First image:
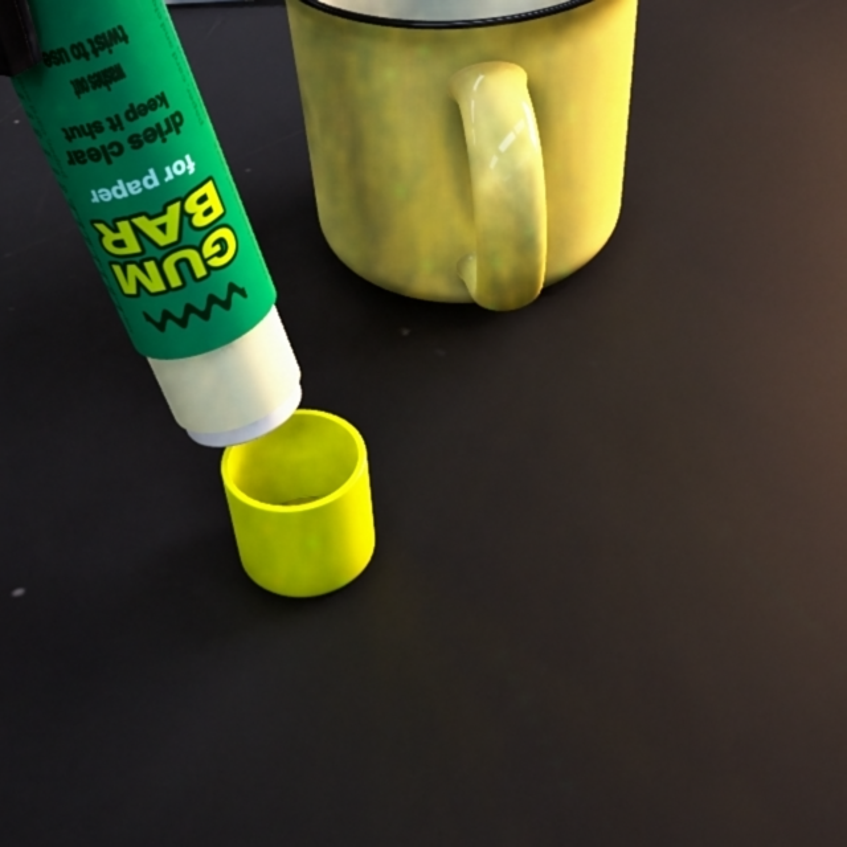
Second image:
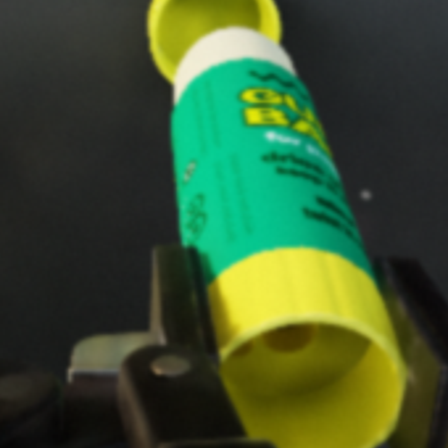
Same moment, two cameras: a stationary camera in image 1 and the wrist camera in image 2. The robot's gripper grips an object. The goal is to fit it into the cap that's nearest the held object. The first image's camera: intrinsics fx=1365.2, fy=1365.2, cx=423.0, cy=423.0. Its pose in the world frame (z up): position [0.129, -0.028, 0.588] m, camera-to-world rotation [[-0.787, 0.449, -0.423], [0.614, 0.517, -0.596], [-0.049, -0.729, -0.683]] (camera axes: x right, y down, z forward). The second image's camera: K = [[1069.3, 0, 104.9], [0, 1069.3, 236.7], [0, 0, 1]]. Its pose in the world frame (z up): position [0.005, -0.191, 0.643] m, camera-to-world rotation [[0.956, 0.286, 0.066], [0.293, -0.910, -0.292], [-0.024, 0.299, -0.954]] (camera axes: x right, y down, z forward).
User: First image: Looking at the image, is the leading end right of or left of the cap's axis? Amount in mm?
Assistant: left, 8 mm

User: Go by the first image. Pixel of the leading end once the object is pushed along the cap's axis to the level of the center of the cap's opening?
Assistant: (252, 452)

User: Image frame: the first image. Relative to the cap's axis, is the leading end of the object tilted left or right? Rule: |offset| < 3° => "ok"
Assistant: right

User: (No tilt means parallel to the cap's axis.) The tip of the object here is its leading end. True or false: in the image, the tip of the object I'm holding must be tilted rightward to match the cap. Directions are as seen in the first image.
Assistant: False

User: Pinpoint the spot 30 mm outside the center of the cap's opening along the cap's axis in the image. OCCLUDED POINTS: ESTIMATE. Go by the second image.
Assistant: (225, 51)

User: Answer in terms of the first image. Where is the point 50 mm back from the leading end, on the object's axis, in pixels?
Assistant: (154, 198)

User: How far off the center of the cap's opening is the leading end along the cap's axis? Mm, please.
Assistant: 12 mm

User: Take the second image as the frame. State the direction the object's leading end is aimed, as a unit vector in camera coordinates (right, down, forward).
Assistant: [0.01, -0.53, 0.85]

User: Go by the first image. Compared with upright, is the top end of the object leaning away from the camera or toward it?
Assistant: away

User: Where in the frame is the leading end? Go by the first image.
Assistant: (245, 411)

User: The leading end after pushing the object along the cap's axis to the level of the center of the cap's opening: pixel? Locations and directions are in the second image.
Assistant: (227, 70)

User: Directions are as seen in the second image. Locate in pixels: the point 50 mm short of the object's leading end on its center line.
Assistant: (256, 187)

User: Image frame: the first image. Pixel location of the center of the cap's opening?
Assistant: (293, 458)

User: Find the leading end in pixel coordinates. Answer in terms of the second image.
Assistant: (232, 78)

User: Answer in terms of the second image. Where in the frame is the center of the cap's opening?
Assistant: (214, 34)

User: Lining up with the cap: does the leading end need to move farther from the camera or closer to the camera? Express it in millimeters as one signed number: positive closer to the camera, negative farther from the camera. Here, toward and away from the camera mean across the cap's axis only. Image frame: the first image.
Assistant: 4

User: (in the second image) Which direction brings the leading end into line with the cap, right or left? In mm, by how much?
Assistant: left, 3 mm
